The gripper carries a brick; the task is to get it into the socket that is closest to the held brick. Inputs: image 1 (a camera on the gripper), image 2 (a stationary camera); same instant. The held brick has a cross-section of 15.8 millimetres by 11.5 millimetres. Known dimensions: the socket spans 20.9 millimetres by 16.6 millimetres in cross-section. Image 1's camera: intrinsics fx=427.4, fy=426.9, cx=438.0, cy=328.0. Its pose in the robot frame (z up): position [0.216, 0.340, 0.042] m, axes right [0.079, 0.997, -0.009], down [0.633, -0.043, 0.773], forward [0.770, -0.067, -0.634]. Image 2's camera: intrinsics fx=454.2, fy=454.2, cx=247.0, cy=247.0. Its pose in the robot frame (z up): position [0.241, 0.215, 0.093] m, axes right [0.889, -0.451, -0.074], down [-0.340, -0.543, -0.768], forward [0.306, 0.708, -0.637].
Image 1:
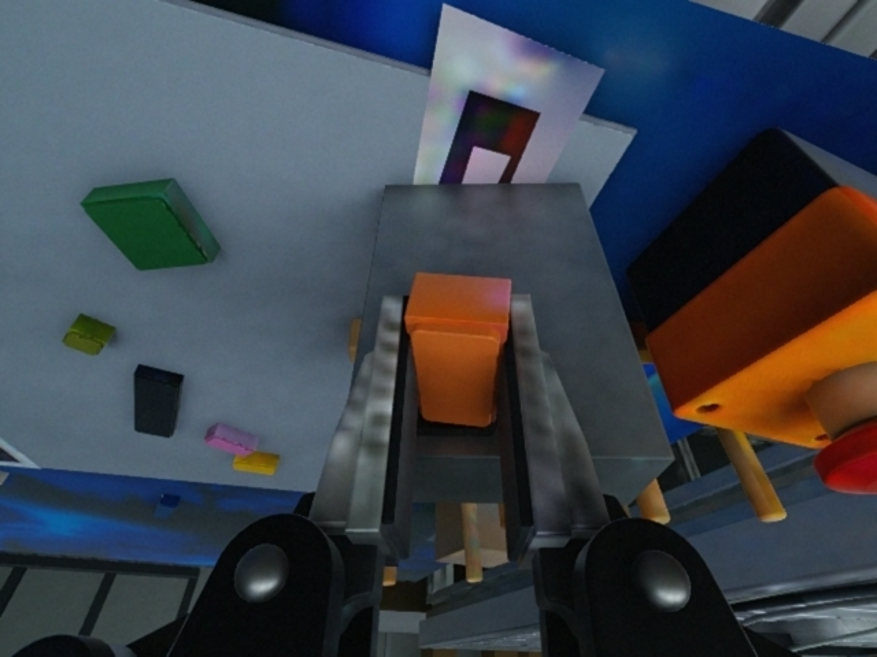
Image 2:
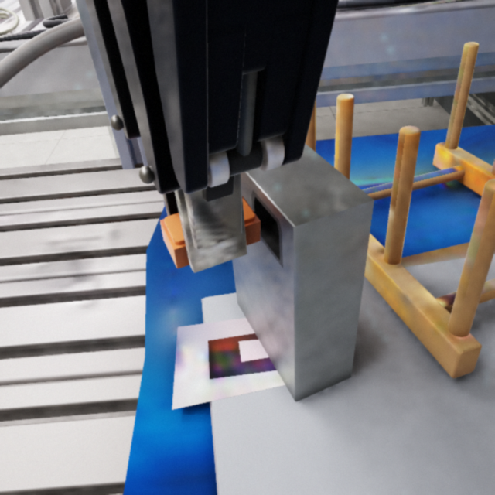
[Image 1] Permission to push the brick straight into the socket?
No. Twist the brick 7 degrees anticlockwise, as seen from its tail end. Shift the brick 3.8 mm to the left and 4.2 mm further from the camera. Then guide it straight in.
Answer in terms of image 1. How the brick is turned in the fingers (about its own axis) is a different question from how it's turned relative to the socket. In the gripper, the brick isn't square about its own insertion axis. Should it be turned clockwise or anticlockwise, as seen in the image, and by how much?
anticlockwise, 7°
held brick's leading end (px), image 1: (459, 402)
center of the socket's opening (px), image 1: (441, 394)
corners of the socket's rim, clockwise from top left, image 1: (398, 364), (485, 364), (490, 428), (392, 427)
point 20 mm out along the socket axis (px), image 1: (439, 340)
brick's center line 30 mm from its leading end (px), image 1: (458, 308)
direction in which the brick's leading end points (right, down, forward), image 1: [0.04, 0.63, 0.78]
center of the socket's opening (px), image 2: (266, 227)
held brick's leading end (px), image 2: (251, 215)
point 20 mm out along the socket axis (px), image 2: (215, 243)
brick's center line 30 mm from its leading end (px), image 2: (172, 240)
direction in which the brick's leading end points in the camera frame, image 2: [0.91, -0.31, 0.29]
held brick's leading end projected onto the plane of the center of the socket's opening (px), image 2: (261, 212)
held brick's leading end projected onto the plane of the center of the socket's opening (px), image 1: (458, 411)
